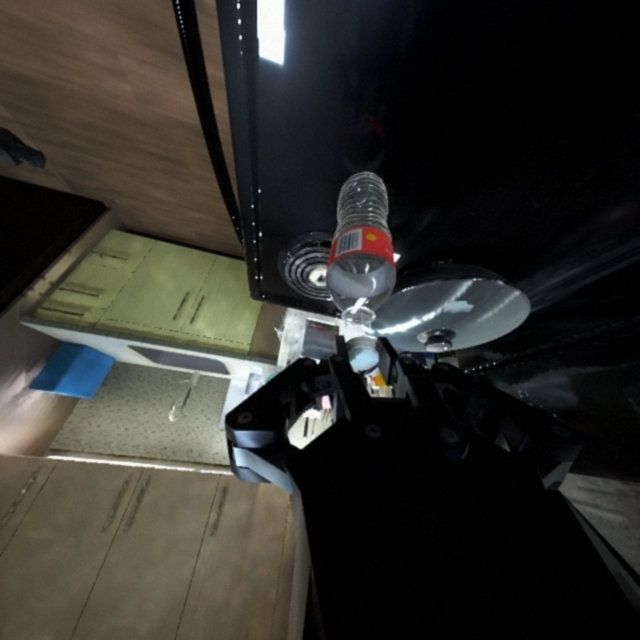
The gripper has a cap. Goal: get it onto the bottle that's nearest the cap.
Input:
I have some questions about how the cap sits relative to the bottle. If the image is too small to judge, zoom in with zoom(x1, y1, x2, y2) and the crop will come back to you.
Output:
zoom(320, 270, 420, 370)
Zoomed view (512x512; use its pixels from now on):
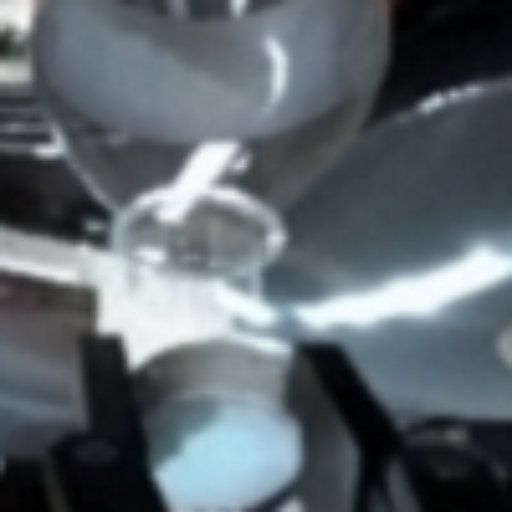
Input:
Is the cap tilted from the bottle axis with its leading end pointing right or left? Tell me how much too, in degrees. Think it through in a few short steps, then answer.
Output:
Leading end at [204, 403]
10 mm back along its center line: [213, 452]
If it were straight, that would be at [203, 464]
The difference has a component of 9.3 px right
At about 6.78 px/mm, that's 9.3 / 6.78 = 1.4 mm
Its tail end leans asin(1.4 / 10) = 8° that way, so its leading end points left
=> Left, 8°
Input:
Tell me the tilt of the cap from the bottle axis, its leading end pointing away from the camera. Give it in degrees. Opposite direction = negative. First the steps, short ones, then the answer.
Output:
If it were straight, the cap would be seen about 68° from end-on
It's seen about 47° from end-on
Its tail end leans 68 - 47 = 21° toward the camera, so its leading end points away from the camera
=> 21
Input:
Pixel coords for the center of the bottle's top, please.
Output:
[193, 291]
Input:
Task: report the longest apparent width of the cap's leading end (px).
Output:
183 px
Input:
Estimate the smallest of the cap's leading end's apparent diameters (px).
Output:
122 px
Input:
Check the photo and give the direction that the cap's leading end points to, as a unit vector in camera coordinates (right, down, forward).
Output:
[0.02, -0.63, 0.78]
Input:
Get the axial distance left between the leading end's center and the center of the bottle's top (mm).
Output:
18.7 mm
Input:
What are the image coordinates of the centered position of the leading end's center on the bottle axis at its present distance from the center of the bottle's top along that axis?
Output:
[191, 397]
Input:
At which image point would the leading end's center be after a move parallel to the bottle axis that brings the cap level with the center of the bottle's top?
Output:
[205, 297]
